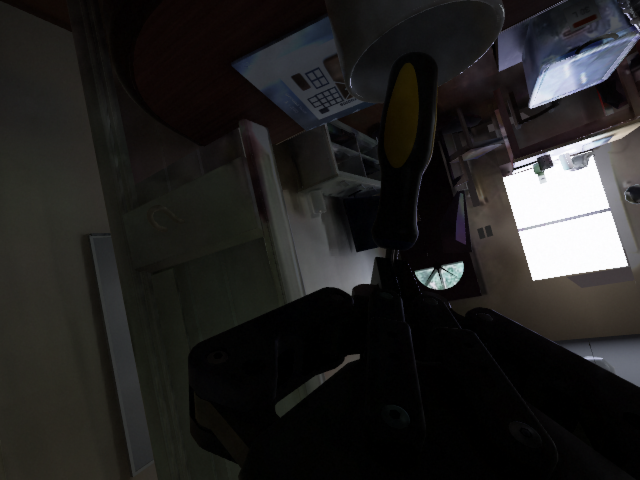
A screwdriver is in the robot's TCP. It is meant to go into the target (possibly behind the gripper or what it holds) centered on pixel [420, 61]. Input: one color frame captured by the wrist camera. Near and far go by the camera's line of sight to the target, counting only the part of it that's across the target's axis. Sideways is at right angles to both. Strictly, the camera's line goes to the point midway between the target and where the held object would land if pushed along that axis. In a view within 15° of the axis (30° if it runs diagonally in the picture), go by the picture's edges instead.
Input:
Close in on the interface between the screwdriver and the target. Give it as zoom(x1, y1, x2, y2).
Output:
zoom(260, 0, 590, 330)
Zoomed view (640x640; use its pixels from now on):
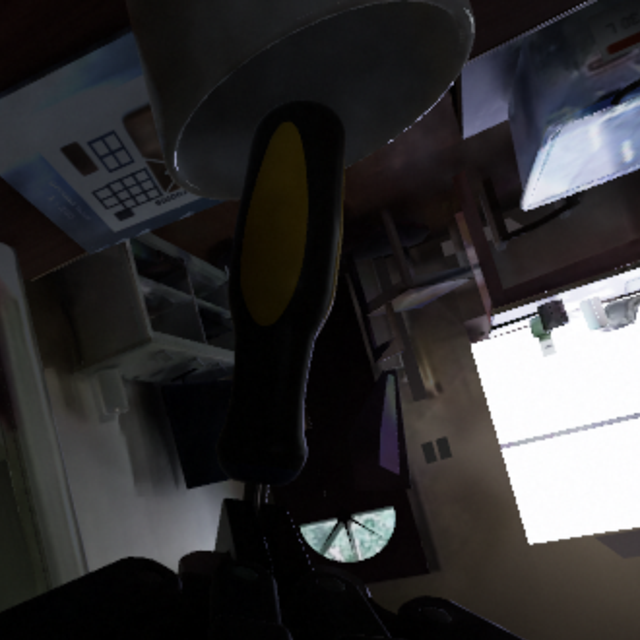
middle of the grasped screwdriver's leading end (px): (300, 114)
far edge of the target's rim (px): (325, 173)
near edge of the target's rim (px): (288, 37)
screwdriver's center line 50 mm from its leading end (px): (278, 300)
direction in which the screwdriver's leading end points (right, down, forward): [0.12, -0.99, 0.02]
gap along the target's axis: 2.2 mm
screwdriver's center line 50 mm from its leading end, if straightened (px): (351, 292)
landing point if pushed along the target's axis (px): (298, 106)
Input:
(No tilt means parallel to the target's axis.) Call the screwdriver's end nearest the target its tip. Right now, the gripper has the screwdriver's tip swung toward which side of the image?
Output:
Right
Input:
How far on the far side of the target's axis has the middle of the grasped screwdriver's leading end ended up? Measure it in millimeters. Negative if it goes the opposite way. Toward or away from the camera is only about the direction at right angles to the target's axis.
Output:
-8.9
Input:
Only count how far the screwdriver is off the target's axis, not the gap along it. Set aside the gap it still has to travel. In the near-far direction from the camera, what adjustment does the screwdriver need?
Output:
Move it farther from the camera.
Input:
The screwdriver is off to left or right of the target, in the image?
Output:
Left
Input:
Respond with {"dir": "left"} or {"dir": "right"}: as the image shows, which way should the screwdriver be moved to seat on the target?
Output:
{"dir": "right"}
